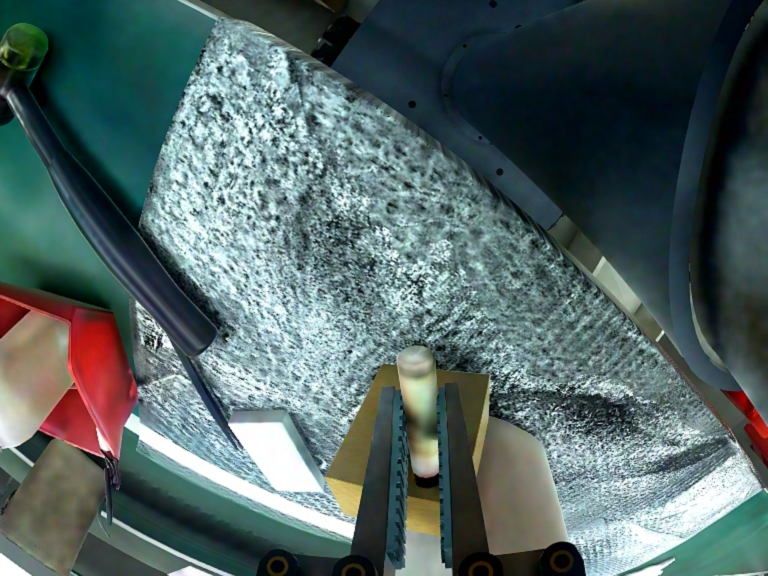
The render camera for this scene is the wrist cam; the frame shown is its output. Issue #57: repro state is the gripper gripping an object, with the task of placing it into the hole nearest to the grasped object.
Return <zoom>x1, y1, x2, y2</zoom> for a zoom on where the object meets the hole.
<zoom>380, 370, 520, 510</zoom>
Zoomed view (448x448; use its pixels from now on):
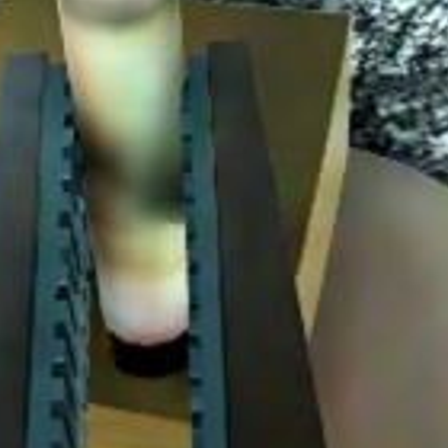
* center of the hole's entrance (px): [153, 331]
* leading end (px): [150, 312]
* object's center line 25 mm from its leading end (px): [138, 191]
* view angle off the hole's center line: 32°
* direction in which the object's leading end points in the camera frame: [0.13, 0.89, 0.44]
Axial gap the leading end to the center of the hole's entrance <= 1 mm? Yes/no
yes
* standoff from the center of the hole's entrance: 0 mm
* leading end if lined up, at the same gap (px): [153, 329]
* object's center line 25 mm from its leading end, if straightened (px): [134, 202]
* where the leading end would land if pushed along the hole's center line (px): [150, 314]
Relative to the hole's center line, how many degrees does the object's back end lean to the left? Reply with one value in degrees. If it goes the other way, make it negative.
-1
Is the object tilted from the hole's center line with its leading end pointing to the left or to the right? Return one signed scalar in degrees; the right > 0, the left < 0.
-1
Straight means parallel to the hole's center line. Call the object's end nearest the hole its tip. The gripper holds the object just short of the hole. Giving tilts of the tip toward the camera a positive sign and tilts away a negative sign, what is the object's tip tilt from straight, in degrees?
+4°
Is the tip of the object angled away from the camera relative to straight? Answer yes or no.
no
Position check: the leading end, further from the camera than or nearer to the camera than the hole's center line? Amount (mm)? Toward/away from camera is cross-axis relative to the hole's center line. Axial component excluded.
3 mm further
